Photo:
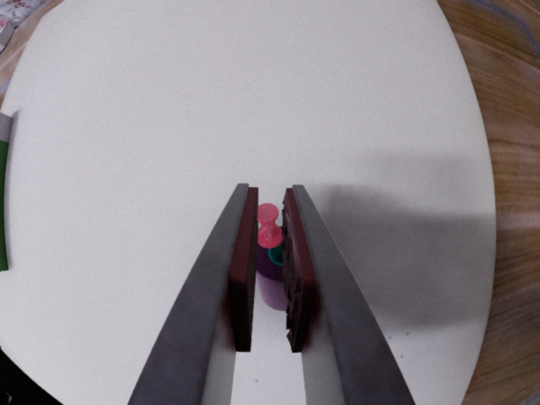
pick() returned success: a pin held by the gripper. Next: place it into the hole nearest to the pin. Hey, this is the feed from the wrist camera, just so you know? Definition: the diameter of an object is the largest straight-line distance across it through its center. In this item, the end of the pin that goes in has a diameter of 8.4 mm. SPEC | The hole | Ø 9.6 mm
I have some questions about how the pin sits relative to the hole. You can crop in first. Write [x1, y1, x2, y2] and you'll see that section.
[210, 210, 320, 320]
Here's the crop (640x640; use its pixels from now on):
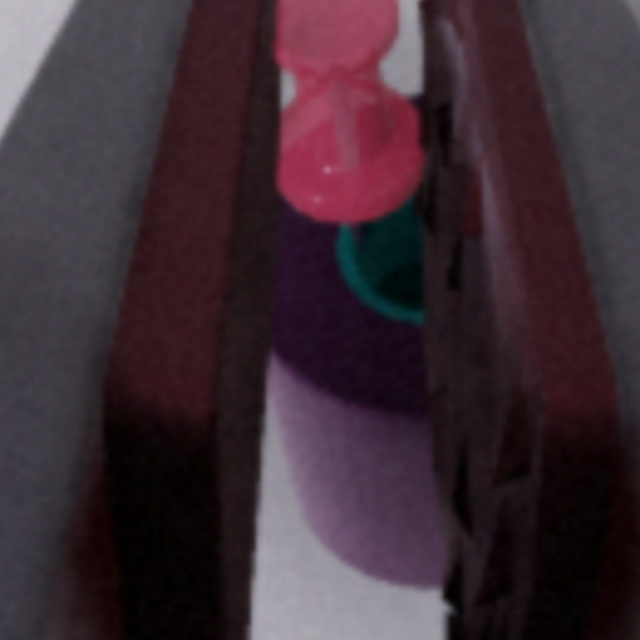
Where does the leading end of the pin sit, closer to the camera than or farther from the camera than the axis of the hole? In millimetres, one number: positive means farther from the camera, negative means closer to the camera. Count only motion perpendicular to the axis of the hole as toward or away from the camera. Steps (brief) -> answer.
Leading end at (362, 252), hole at (426, 244)
Gap along the axis ≈ 1.3 mm
Pushed straight in, it lands at (363, 262)
Its miss has a component of 14.0 px closer to the camera
Scale that way ≈ 13.49 px/mm
Offset = 14.0 / 13.49 = 1.0 mm
=> -1.0
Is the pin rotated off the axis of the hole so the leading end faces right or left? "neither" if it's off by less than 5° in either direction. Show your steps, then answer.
Leading end at (362, 252)
20 mm back along its center line: (334, 54)
If it were straight, that would be at (342, 53)
The difference has a component of 7.8 px left
At about 19.55 px/mm, that's 7.8 / 19.55 = 0.4 mm
Its rear end leans asin(0.4 / 20) = 1° that way, so its leading end points right
=> neither
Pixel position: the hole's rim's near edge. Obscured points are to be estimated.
(431, 310)
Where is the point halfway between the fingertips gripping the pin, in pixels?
(347, 44)
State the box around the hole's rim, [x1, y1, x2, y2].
[351, 181, 501, 310]
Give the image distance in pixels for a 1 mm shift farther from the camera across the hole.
13.4
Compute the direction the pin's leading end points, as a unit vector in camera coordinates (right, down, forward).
[0.08, 0.67, 0.73]
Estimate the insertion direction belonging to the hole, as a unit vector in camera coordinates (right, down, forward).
[0.06, 0.68, 0.73]
